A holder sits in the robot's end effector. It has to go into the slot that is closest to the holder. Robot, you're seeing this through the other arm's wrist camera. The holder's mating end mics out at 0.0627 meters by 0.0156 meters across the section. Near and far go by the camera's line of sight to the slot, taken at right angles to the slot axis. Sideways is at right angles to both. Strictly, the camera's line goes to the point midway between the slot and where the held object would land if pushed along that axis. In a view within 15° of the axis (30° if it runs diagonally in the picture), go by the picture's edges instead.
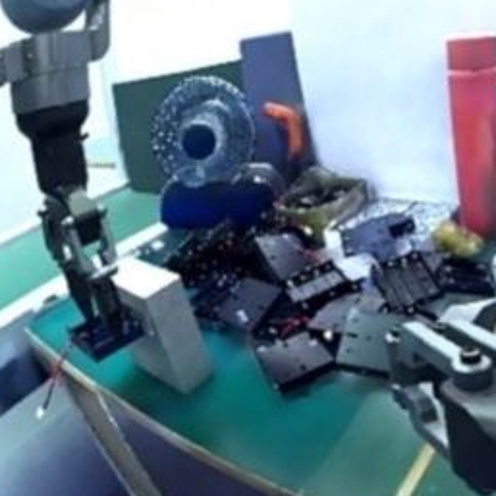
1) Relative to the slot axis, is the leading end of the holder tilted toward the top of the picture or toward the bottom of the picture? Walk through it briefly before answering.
Leading end at (128, 317)
50 mm back along its center line: (87, 340)
If it were straight, that would be at (88, 343)
The difference has a component of 3.7 px toward the top of the picture
At about 1.18 px/mm, that's 3.7 / 1.18 = 3.1 mm
Its tail end leans asin(3.1 / 50) = 4° that way, so its leading end points toward the bottom of the picture
Answer: Down

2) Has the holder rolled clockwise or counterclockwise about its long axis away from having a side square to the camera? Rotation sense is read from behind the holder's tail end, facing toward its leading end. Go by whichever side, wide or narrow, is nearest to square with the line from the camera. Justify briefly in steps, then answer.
Across its leading end, its midline runs from (125, 310) to (130, 325)
Square to the camera, that would run from (124, 309) to (132, 325)
So it's rolled about 25° clockwise
Answer: Clockwise
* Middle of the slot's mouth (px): (132, 315)
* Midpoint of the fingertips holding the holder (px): (107, 338)
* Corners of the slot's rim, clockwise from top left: (114, 297), (144, 314), (152, 334), (121, 316)
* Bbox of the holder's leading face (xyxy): [112, 301, 146, 334]
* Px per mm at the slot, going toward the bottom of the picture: 1.1
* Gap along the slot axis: 6.5 mm
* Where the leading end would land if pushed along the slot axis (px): (133, 314)
